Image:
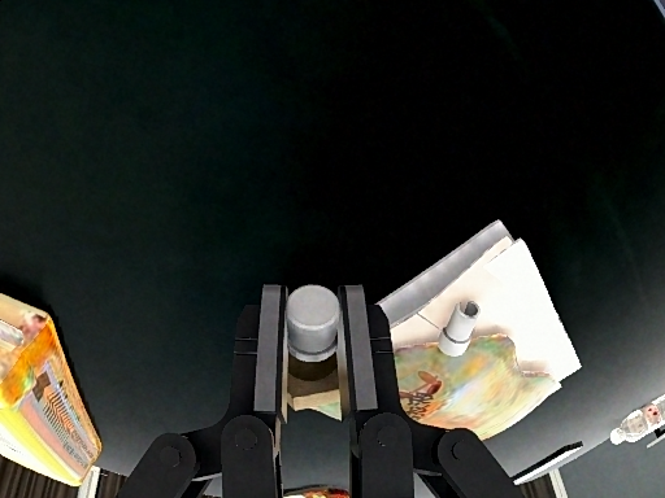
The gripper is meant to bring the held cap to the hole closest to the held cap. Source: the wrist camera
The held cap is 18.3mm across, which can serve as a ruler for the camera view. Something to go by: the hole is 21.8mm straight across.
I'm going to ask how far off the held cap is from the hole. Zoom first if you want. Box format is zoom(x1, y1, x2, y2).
zoom(270, 270, 400, 400)
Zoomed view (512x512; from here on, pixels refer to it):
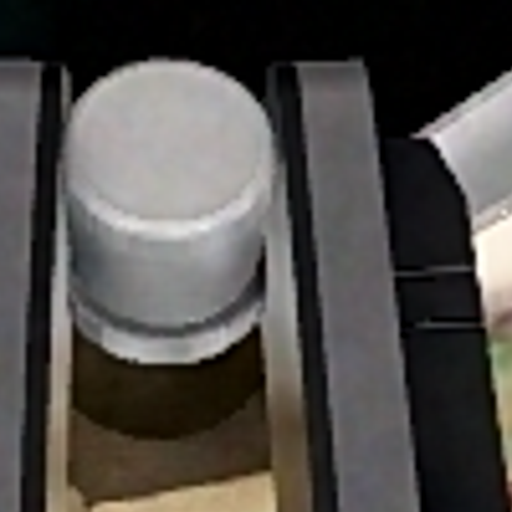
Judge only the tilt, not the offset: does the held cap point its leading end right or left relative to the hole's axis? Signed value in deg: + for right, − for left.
0.8
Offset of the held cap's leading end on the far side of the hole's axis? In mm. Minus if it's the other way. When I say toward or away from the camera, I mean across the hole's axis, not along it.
0.4
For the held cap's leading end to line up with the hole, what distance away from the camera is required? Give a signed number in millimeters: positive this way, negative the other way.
-0.4
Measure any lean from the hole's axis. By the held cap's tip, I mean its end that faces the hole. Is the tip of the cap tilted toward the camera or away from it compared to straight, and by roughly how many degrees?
Toward the camera, 5.7°
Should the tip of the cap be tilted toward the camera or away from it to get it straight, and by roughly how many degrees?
Away from the camera, 5.7°
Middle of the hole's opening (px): (156, 324)
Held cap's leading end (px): (163, 264)
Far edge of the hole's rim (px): (163, 215)
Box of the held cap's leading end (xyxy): [51, 169, 275, 366]
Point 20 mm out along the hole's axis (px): (161, 241)
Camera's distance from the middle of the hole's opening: 12.5 cm
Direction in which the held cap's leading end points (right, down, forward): [-0.07, 0.67, 0.74]
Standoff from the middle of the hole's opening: 14.2 mm
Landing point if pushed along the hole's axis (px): (159, 321)
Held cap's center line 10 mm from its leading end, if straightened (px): (167, 215)
